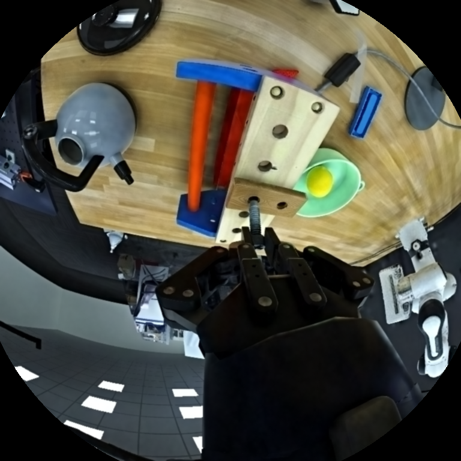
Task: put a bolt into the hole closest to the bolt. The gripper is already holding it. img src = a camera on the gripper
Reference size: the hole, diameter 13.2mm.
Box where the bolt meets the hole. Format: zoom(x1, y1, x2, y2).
zoom(190, 170, 290, 270)
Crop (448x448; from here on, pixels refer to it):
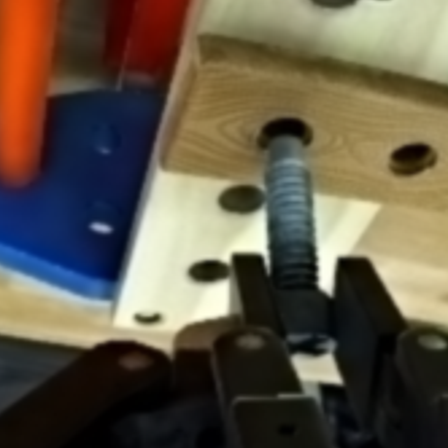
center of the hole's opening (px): (284,137)
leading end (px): (285,143)
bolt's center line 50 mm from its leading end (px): (297,338)
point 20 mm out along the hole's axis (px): (294,202)
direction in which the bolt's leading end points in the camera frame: [0.01, -0.91, 0.42]
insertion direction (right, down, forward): [-0.04, -0.85, 0.52]
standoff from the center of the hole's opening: 2 mm
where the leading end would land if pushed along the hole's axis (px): (284,137)
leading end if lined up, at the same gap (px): (285,143)
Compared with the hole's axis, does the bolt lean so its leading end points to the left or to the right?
right
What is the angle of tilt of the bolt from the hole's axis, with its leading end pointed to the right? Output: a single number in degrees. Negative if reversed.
4
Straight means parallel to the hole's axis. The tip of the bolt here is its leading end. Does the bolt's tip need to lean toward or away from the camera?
It needs to lean away from the camera.
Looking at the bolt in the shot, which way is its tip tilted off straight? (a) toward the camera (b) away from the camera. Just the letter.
a
